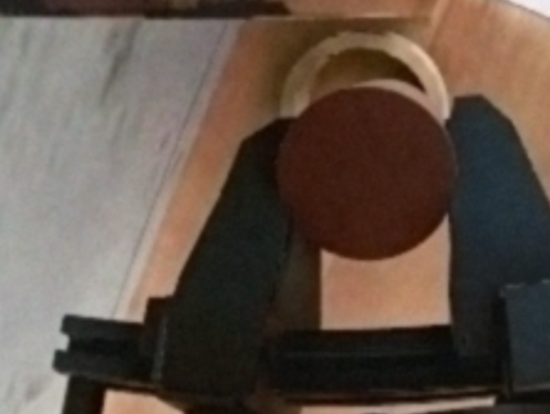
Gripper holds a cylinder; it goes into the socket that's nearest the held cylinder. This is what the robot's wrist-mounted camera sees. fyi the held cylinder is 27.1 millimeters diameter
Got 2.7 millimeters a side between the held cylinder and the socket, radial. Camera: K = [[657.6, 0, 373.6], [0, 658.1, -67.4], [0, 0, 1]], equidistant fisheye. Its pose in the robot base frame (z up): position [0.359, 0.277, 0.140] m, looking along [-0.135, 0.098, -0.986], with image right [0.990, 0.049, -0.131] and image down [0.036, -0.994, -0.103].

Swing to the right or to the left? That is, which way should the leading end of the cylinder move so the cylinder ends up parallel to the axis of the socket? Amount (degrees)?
Right, 3°
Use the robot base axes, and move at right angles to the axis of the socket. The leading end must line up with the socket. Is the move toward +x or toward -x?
-x
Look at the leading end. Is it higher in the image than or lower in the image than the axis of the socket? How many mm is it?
Lower, 3.5 mm
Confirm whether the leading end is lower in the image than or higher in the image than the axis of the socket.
Lower
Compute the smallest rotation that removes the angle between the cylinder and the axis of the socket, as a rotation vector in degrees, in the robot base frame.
[6, -3, 0]
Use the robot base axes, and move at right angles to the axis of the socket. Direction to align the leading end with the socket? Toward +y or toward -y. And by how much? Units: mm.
+y, 3.1 mm
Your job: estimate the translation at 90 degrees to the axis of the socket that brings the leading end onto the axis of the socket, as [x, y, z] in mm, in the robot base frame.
[-7.0, 3.1, 0.0]
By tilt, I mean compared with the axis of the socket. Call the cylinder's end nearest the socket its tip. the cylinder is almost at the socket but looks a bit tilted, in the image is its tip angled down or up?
its tip is angled down.
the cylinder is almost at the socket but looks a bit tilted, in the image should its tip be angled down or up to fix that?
its tip should be angled up.
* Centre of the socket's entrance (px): (361, 115)
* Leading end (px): (384, 138)
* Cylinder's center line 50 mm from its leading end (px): (365, 175)
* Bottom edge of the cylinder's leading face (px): (384, 197)
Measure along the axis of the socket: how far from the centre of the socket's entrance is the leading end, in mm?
Hard to tell when looking along the axis: roughly 0 to 14 mm. A side view would settle it.
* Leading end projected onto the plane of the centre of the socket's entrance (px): (389, 130)
